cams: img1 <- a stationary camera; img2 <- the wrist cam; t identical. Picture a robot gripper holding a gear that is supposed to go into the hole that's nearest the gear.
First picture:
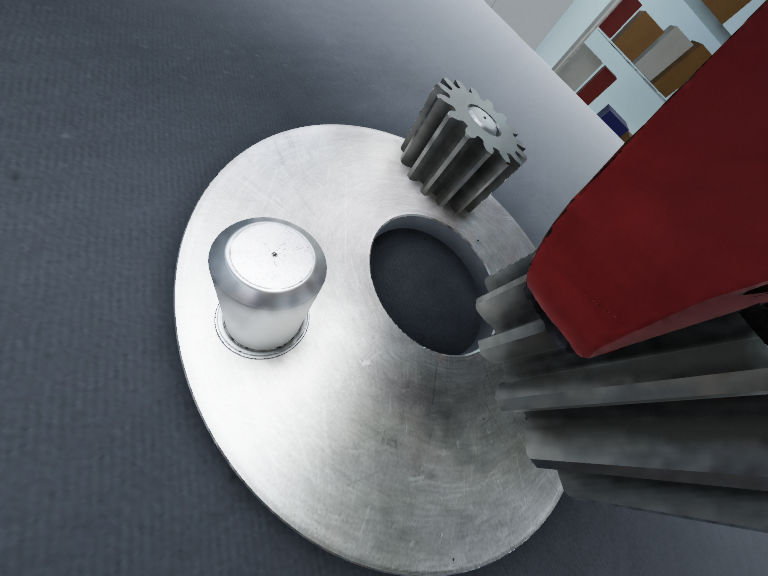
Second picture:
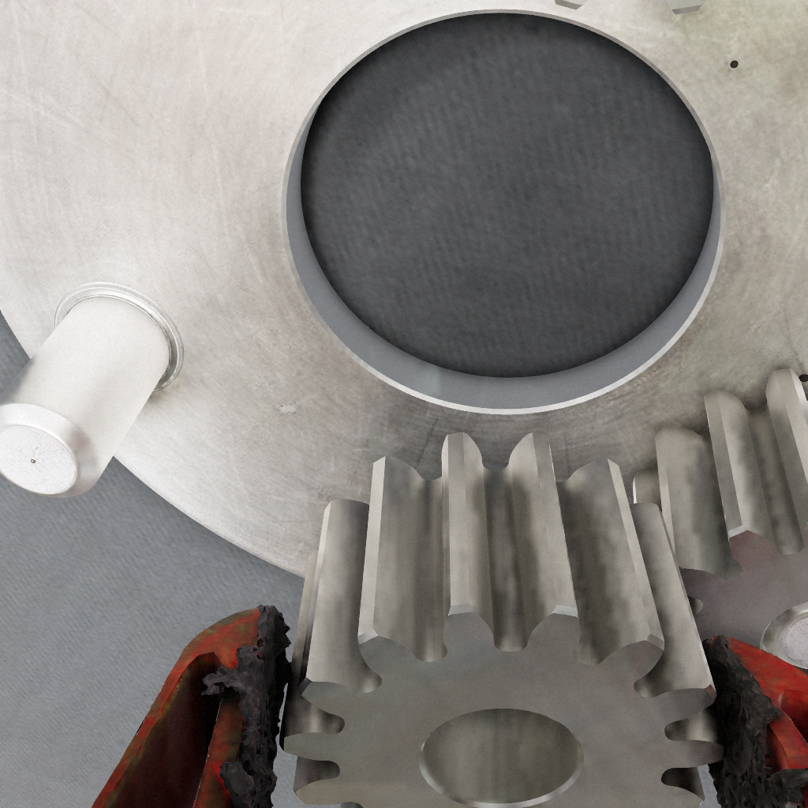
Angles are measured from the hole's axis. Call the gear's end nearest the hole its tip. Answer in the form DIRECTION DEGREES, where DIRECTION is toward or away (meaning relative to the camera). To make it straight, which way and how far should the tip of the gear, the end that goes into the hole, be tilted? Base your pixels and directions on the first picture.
away 8
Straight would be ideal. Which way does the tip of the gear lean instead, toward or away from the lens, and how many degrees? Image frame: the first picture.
Toward the lens, 8°
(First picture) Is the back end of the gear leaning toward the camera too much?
No
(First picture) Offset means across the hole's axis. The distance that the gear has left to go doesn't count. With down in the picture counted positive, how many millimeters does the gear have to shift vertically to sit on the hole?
-30.1 mm
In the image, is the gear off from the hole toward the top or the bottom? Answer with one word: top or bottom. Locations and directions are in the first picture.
bottom
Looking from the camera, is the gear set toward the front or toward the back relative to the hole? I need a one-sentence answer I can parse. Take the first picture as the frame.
It is set toward the front.
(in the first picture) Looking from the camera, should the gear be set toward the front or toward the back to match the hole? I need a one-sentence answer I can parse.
It should be set toward the back.
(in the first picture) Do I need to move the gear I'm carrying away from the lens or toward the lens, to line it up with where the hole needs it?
I need to move it away from the lens.
